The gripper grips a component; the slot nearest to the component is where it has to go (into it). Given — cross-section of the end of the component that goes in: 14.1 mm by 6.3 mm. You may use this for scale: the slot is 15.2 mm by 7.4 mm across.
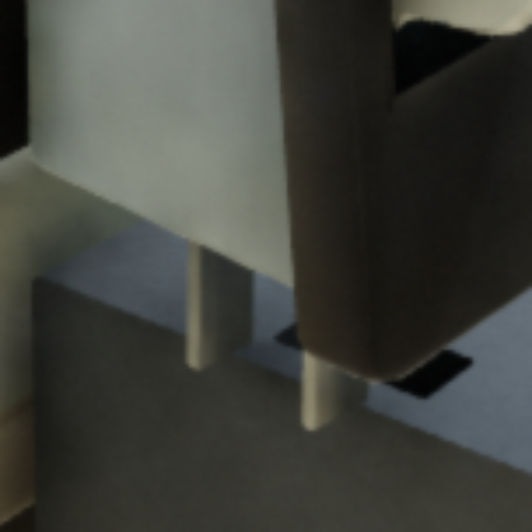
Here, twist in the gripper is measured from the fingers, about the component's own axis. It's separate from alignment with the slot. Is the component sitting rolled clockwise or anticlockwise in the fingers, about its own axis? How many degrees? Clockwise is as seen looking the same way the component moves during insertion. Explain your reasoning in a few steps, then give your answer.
Across its lower end, its midline runs from (247, 400) to (306, 369)
Square in the fingers, that would run from (247, 400) to (305, 369)
So it's rolled about 2° clockwise
Final answer: 2° clockwise
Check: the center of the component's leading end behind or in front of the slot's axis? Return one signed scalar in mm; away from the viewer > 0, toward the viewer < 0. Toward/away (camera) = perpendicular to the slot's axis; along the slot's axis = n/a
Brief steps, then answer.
Lower end at (277, 384), slot at (373, 349)
Gap along the axis ≈ 1.0 mm
Pushed straight in, it lands at (276, 395)
Its miss has a component of 46.6 px toward the viewer
Scale that way ≈ 6.69 px/mm
Offset = 46.6 / 6.69 = 7.0 mm
Final answer: -7.0
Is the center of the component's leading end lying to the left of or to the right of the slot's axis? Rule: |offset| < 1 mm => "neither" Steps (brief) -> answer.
Lower end at (277, 384), slot at (373, 349)
Gap along the axis ≈ 1.0 mm
Pushed straight in, it lands at (276, 395)
Its miss has a component of 95.2 px to the left
Scale that way ≈ 12.92 px/mm
Offset = 95.2 / 12.92 = 7.4 mm
Final answer: left
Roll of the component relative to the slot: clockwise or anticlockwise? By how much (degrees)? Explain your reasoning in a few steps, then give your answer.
Across its lower end, its midline runs from (247, 400) to (306, 369)
Matched to the slot, that would run from (251, 401) to (302, 367)
So it's rolled about 8° clockwise
Final answer: 8° clockwise
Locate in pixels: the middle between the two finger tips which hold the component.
(223, 219)
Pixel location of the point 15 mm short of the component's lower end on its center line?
(278, 205)
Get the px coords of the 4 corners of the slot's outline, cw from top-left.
(269, 339), (325, 303), (478, 360), (424, 400)
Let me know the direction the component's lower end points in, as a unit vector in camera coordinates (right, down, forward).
[-0.04, 0.96, 0.29]
